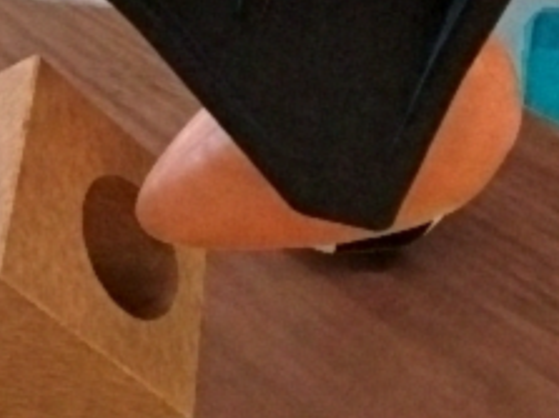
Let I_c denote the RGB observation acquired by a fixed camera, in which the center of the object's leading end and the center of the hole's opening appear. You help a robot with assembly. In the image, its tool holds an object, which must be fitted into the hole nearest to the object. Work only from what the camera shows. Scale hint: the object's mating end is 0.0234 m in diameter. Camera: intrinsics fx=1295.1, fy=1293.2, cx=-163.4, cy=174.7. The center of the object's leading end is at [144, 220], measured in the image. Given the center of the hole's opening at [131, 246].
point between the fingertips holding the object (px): [342, 153]
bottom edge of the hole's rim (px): [159, 318]
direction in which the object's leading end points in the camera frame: [-0.60, 0.37, 0.71]
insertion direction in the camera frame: [-0.65, 0.32, 0.69]
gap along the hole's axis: 0.0054 m
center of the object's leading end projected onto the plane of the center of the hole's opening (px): [116, 230]
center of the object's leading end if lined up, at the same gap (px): [159, 236]
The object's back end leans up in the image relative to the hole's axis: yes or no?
yes
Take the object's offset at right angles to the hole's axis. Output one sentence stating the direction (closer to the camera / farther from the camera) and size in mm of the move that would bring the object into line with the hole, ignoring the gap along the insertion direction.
Move it 2.3 mm farther from the camera.
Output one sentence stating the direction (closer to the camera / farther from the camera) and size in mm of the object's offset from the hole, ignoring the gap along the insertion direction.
The object is 2.3 mm closer to the camera.
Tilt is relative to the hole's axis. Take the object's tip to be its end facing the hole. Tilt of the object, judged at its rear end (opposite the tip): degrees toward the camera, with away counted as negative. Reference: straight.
2°
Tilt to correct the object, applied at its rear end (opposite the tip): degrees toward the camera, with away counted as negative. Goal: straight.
-2°
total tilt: 4°
